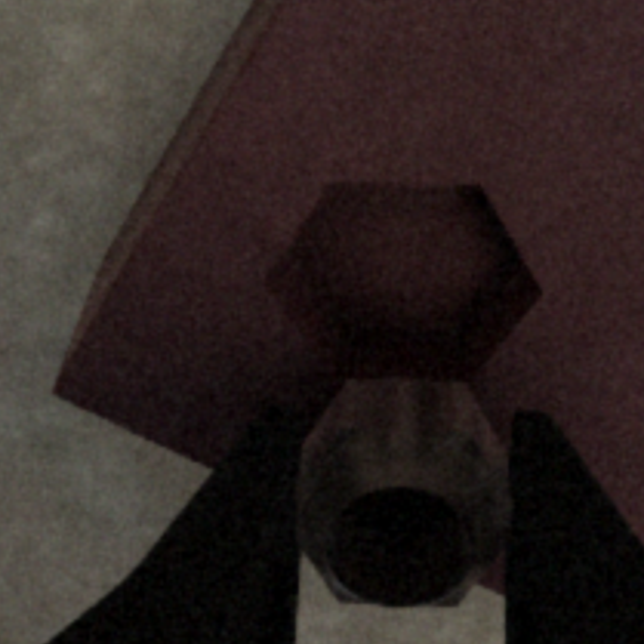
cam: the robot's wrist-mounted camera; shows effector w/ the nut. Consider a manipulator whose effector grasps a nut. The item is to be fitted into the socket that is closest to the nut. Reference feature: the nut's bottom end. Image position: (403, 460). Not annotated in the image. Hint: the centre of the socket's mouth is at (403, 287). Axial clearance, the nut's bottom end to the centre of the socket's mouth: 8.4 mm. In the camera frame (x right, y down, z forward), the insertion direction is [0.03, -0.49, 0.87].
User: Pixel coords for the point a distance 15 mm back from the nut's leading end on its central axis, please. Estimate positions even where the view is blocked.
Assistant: (400, 546)
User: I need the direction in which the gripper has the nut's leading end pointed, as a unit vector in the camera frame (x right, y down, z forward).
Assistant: [0.04, -0.29, 0.96]
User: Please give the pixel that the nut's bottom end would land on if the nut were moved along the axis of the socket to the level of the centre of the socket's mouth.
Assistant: (403, 405)
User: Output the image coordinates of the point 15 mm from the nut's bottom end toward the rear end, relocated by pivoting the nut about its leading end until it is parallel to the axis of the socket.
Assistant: (401, 573)
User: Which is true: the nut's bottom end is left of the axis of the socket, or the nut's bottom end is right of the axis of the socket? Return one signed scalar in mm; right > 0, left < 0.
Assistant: 0
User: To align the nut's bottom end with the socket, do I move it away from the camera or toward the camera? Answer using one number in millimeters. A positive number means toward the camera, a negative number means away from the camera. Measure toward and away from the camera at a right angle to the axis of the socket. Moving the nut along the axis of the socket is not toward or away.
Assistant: 15
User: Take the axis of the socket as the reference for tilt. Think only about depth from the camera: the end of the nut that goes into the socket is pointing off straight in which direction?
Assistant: Away from the camera
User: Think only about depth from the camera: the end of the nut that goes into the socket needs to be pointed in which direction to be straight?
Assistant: Toward the camera
